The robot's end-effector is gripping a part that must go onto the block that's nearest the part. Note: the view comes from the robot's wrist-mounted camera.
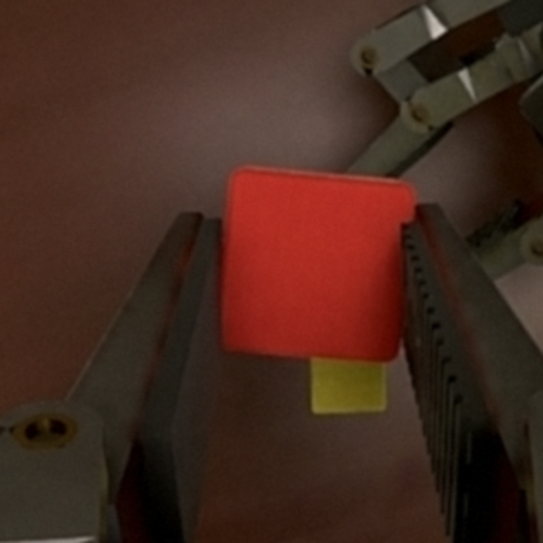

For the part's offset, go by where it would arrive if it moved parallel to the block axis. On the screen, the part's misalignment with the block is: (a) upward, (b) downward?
(a) upward
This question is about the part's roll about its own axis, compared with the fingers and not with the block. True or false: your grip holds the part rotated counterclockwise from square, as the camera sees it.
False
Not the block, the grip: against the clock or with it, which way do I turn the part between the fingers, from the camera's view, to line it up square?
against
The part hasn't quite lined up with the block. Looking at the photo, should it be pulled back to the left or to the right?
It should be pulled back to the right.
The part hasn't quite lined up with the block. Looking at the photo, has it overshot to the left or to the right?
It has overshot to the left.
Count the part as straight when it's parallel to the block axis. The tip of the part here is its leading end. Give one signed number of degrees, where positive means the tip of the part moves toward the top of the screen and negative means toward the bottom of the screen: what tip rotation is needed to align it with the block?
-3
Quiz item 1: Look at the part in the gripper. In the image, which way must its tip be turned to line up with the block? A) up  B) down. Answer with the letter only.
B
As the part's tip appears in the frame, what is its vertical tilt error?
Tip tilted up
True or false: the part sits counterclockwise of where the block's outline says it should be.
False.
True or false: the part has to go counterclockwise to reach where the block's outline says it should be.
True.
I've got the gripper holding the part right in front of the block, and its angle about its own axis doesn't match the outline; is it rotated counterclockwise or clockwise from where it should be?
It's rotated 7° clockwise from where it should be.
